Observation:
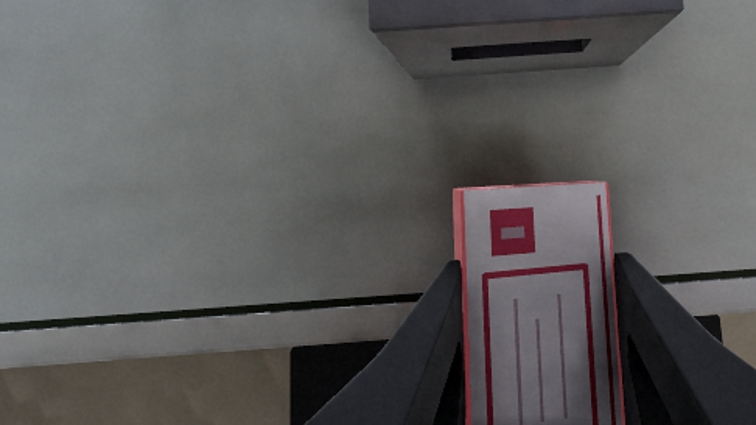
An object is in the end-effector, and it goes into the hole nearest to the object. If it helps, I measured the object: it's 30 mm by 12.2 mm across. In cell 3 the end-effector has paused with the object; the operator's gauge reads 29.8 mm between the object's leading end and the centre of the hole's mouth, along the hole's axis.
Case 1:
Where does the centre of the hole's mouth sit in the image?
(518, 50)

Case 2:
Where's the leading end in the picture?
(528, 185)

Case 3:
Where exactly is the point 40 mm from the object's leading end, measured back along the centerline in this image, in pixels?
(539, 393)

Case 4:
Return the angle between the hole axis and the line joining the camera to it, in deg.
77 degrees

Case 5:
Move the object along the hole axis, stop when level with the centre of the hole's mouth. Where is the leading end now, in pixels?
(517, 43)

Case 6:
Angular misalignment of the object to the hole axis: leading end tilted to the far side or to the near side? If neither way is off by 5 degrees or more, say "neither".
neither

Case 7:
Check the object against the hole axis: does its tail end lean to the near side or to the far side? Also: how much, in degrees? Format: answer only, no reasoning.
far side, 1 degree

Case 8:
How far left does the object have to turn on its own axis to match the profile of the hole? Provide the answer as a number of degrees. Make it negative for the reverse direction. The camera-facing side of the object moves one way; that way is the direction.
+11

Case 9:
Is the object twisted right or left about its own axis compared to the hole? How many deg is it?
right, 11 degrees

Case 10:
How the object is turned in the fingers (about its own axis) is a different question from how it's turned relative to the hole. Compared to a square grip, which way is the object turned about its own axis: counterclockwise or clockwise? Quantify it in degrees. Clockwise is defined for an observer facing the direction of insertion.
clockwise, 15 degrees

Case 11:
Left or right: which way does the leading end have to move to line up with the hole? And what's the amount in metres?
right, 0.0002 m

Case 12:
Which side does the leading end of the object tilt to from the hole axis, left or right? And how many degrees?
right, 2 degrees

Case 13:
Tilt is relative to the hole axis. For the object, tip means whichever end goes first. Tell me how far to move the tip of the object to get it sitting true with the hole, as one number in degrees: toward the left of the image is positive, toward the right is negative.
2°

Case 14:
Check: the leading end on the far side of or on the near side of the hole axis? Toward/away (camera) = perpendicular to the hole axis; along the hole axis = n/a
near side

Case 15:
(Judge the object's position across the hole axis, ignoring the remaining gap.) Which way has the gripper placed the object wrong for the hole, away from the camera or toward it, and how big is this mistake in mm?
Toward the camera, 6.2 mm.
